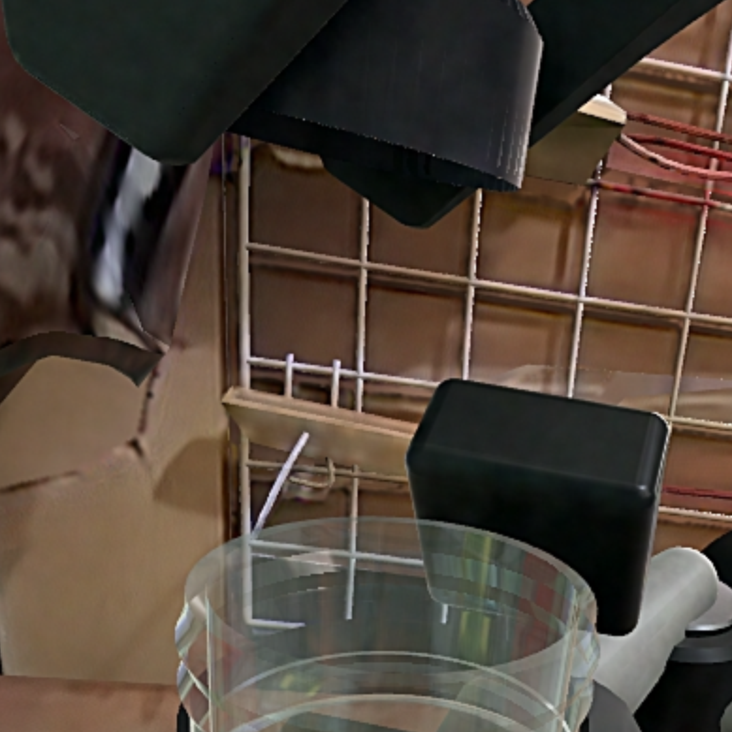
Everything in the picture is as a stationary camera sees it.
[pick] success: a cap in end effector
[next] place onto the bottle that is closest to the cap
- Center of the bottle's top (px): (403, 583)
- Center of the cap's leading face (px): (315, 141)
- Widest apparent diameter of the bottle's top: 412 px
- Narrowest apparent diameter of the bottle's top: 163 px
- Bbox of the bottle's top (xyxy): [184, 516, 594, 683]
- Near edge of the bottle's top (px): (412, 683)
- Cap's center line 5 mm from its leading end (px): (320, 82)
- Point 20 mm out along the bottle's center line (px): (417, 366)
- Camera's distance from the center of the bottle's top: 8.4 cm
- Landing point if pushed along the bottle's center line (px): (308, 509)
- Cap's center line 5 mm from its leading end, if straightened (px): (316, 81)

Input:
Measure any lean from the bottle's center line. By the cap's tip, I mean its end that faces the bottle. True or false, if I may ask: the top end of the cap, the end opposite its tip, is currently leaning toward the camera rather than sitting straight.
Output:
False

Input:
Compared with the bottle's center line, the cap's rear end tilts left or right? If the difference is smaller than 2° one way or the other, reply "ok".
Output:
Right

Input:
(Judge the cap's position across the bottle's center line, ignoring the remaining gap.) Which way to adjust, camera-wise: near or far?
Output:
Near.

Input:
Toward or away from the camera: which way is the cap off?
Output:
Away from the camera

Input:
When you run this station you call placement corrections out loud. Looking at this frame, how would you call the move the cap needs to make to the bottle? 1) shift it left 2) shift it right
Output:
2
